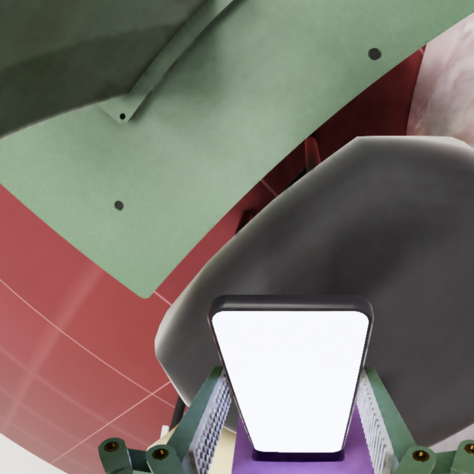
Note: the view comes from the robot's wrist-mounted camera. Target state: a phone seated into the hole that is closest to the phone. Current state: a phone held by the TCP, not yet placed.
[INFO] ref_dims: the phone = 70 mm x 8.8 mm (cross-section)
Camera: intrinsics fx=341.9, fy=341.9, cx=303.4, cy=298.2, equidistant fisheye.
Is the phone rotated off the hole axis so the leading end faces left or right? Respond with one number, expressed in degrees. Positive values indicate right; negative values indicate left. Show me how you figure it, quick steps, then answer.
Leading end at (298, 448)
50 mm back along its center line: (296, 422)
If it were straight, that would be at (296, 415)
The difference has a component of 0.4 px left
At about 1.51 px/mm, that's 0.4 / 1.51 = 0.3 mm
Its rear end leans asin(0.3 / 50) = 0° that way
Final answer: 0
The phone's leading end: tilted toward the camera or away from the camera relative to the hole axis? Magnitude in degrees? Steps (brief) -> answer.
If it were straight, the phone would be seen about 27° from end-on
It's seen about 21° from end-on
Its rear end leans 27 - 21 = 6° toward the camera, so its leading end points away from the camera
Final answer: 6° away
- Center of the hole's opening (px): (298, 454)
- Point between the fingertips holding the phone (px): (294, 381)
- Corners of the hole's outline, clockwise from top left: (252, 446), (343, 446), (345, 461), (251, 460)
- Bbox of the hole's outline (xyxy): [251, 446, 345, 461]
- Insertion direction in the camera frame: [0.01, 0.79, 0.62]
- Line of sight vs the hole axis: 26°
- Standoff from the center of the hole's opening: 11.4 mm
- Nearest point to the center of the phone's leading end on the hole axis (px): (297, 448)
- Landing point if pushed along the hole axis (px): (298, 454)
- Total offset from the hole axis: 0.3 mm
